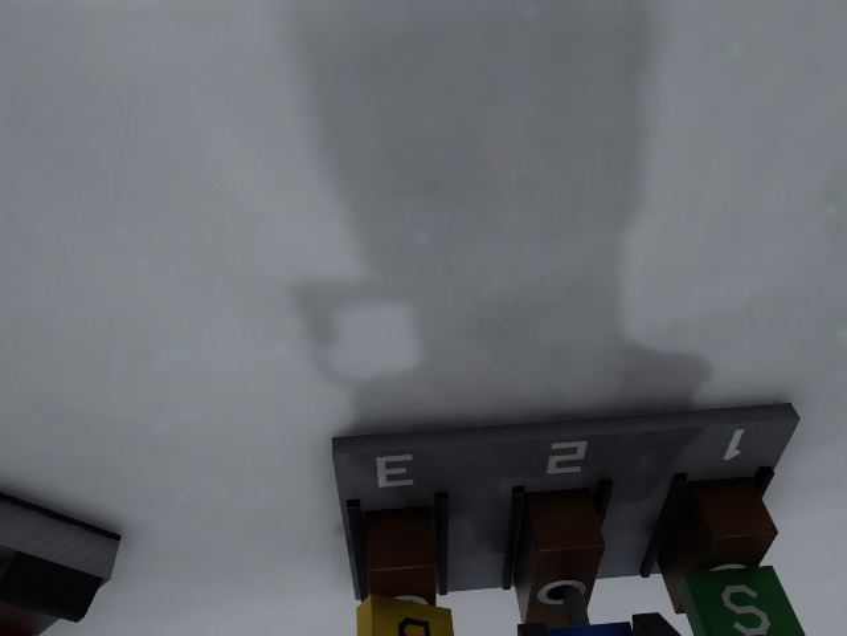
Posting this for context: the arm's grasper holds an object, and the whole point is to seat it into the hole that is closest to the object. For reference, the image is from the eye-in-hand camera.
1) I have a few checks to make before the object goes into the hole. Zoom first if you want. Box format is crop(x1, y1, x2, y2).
crop(500, 496, 640, 636)
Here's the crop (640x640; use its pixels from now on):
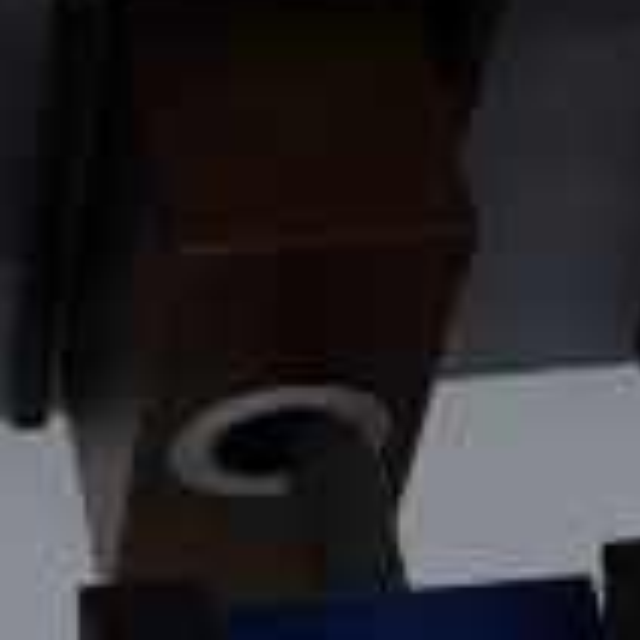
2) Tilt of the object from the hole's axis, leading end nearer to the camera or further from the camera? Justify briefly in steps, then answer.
If it were straight, the object would be seen about 64° from end-on
It's seen about 72° from end-on
Its rear end leans 72 - 64 = 8° further from the camera, so its leading end points nearer to the camera
Answer: nearer
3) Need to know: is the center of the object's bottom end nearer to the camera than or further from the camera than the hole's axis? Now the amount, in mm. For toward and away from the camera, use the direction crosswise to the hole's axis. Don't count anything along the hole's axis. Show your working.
Leading end at (324, 429), hole at (280, 441)
Gap along the axis ≈ 0.6 mm
Pushed straight in, it lands at (322, 420)
Its miss has a component of 13.4 px nearer to the camera
Scale that way ≈ 7.5 px/mm
Offset = 13.4 / 7.5 = 1.8 mm
Answer: nearer, 1.8 mm
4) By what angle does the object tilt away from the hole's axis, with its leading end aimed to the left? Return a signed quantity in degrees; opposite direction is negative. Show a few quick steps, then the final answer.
Leading end at (324, 429)
10 mm back along its center line: (359, 596)
If it were straight, that would be at (363, 588)
The difference has a component of 5.7 px to the left
At about 16.82 px/mm, that's 5.7 / 16.82 = 0.3 mm
Its rear end leans asin(0.3 / 10) = 2° that way, so its leading end points to the right
Answer: -2
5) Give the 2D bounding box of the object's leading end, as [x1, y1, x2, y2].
[282, 414, 366, 444]
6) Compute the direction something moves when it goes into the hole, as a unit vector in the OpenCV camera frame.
[-0.08, -0.67, 0.74]
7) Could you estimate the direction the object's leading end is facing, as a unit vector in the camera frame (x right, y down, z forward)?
[-0.08, -0.76, 0.64]
